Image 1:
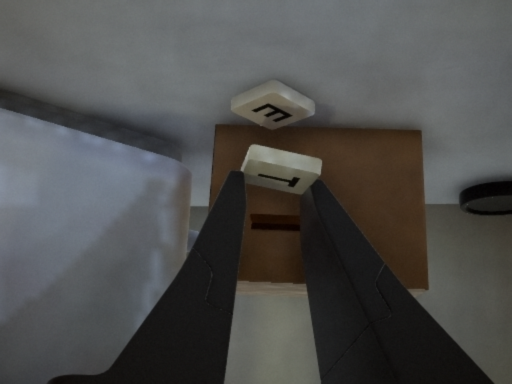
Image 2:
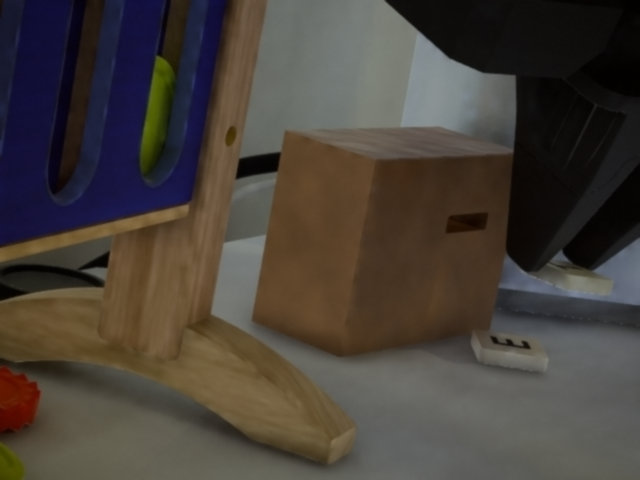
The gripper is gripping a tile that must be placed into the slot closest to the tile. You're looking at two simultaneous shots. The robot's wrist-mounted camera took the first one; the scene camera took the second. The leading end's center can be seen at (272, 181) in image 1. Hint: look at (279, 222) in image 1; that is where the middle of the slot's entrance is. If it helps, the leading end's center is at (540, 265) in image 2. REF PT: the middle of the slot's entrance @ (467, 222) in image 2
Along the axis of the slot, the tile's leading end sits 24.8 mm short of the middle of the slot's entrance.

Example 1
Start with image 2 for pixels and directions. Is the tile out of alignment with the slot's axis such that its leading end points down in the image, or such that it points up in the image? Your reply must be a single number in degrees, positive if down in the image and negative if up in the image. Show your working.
Leading end at (540, 265)
10 mm back along its center line: (566, 275)
If it were straight, that would be at (571, 275)
The difference has a component of 1.5 px down in the image
At about 3.68 px/mm, that's 1.5 / 3.68 = 0.4 mm
Its rear end leans asin(0.4 / 10) = 2° that way, so its leading end points up in the image
Answer: -2
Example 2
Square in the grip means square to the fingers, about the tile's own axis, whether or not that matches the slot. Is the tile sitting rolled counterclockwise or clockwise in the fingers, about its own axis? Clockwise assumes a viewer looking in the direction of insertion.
Clockwise
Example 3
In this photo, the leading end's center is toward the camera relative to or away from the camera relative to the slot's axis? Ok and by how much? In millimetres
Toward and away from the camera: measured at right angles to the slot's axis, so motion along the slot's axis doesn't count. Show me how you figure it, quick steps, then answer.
Image 2: leading end at (540, 265), slot at (467, 222)
Image 1: leading end at (272, 181), slot at (279, 222)
Let g be the gap along the axis, d the offset away from image 2's camera, and s the offset downward in image 2
s ≈ 4.6 mm
In image 2 it looks 22.8 mm out along the axis: 0.84 g + 0.54 d = 22.8
In image 1 it looks -2.0 mm across the axis (right is positive): -0.96 d + 0.29 s = -2.0
Solving: g = 24.9 mm, d = 3.5 mm
Answer: Away, 3.5 mm
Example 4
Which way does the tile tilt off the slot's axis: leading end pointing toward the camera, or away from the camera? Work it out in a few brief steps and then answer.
If it were straight, the tile would be seen about 60° from end-on
It's seen about 49° from end-on
Its rear end leans 60 - 49 = 11° toward the camera, so its leading end points away from the camera
Answer: Away
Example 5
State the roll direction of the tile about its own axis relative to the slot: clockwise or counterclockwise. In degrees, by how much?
Clockwise, 6°
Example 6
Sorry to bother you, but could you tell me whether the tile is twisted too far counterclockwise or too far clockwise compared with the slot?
Clockwise
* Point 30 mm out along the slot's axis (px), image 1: (279, 194)
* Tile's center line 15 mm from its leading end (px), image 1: (282, 164)
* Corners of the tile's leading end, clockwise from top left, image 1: (240, 167), (305, 181), (303, 196), (238, 182)
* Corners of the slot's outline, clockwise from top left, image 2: (448, 215), (488, 212), (485, 229), (445, 233)
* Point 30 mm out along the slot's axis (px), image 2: (555, 252)
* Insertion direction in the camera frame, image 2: [-0.75, -0.28, 0.60]
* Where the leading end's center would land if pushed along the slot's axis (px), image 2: (468, 240)
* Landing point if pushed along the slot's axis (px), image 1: (273, 206)
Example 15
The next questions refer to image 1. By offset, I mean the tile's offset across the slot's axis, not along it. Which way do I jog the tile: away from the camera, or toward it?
toward
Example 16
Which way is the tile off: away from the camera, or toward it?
away
